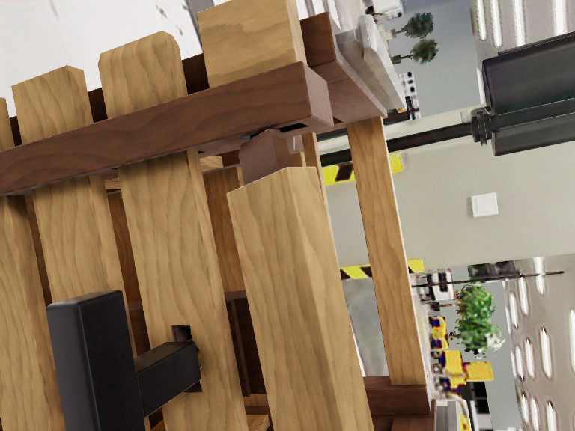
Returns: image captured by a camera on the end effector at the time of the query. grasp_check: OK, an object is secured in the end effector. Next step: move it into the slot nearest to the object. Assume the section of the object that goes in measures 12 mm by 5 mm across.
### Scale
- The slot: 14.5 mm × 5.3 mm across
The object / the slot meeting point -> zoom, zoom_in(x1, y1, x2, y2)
zoom_in(150, 80, 410, 340)
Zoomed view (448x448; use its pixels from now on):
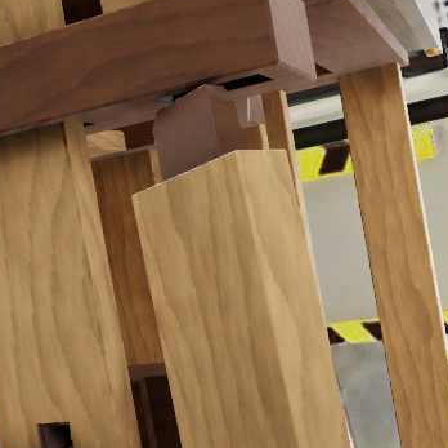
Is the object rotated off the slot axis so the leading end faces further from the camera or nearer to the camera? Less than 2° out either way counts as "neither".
further
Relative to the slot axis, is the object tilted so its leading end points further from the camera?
yes
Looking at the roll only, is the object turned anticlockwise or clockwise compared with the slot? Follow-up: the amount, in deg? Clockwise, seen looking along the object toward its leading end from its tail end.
anticlockwise, 26°
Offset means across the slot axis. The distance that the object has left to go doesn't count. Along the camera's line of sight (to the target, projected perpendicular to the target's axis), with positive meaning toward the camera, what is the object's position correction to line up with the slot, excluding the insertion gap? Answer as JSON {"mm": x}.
{"mm": -3.4}
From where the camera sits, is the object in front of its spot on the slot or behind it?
in front
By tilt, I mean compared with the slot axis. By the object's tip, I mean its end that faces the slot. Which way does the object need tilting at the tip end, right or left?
Right
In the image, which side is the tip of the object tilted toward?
Left
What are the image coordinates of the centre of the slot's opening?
(212, 90)
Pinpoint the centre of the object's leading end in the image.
(188, 97)
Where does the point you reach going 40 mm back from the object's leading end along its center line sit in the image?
(252, 400)
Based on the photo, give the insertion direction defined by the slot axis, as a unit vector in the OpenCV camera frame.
[-0.17, -0.98, -0.03]
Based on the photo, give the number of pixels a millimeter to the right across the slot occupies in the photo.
7.3
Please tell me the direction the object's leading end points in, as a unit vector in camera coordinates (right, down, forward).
[-0.21, -0.97, 0.09]
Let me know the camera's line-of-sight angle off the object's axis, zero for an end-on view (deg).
74°
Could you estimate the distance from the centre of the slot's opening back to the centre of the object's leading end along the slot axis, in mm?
1.0 mm
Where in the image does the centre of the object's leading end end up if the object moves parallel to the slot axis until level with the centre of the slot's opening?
(187, 90)
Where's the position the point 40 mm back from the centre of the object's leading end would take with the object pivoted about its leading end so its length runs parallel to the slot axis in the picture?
(241, 396)
